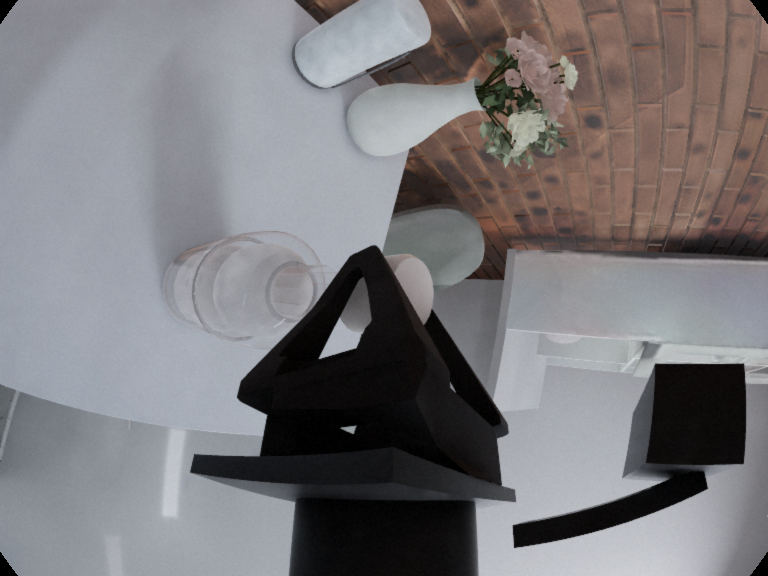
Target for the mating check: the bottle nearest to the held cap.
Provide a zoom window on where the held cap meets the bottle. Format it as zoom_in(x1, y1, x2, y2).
zoom_in(250, 220, 420, 390)
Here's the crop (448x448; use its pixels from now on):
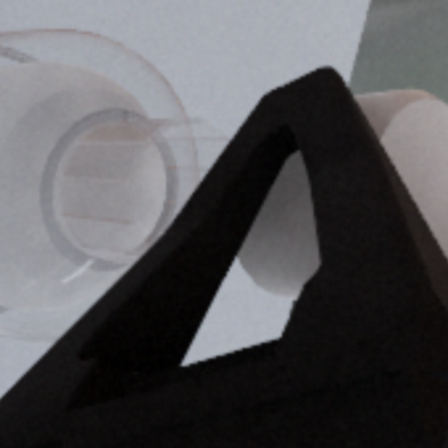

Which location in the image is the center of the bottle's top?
(189, 195)

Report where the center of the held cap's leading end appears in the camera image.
(301, 200)

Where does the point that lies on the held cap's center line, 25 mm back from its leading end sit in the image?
(411, 198)

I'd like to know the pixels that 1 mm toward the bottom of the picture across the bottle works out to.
4.9

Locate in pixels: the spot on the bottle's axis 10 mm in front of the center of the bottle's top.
(222, 197)

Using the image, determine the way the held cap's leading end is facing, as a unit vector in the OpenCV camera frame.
[-0.77, 0.03, 0.64]

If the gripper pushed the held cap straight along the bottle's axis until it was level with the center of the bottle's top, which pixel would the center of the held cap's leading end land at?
(203, 194)

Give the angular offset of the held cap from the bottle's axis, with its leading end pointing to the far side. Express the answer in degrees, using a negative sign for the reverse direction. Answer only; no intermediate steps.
1

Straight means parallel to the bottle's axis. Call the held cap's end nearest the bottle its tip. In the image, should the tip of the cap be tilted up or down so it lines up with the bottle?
up

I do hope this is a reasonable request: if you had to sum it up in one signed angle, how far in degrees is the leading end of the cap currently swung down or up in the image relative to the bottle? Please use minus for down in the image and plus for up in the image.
-3°

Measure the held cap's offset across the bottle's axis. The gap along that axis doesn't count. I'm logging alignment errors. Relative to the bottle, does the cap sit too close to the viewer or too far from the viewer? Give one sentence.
It sits too far from the viewer.
